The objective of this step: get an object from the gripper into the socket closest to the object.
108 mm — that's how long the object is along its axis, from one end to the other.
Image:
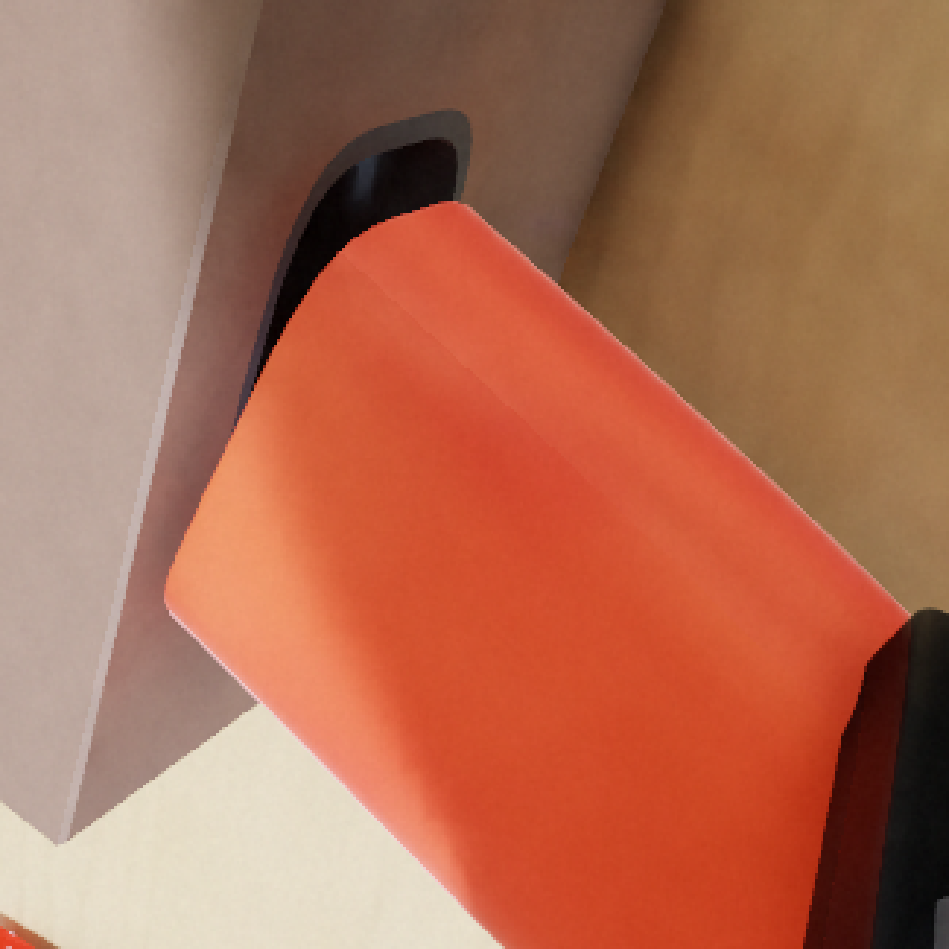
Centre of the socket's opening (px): x=331, y=382
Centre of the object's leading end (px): x=307, y=414
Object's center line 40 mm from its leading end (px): x=688, y=776
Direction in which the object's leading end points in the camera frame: [-0.72, -0.67, 0.17]
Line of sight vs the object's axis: 70°
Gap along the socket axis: 3.5 mm
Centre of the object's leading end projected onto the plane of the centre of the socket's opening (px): x=272, y=391
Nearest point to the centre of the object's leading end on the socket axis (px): x=364, y=404

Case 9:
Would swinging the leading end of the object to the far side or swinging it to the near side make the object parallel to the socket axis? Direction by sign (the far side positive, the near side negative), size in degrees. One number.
+4

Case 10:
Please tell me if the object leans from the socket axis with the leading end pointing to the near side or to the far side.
Near side

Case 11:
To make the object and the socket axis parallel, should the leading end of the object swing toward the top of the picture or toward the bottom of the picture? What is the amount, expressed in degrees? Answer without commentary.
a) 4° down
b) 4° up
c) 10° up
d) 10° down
d

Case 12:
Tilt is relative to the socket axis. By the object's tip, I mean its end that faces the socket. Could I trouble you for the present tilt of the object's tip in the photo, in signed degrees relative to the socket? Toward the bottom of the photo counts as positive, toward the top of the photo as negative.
-10°

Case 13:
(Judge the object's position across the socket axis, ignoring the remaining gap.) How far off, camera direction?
8.3 mm too close to the camera.

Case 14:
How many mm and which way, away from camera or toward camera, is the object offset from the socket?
8.3 mm toward the camera.
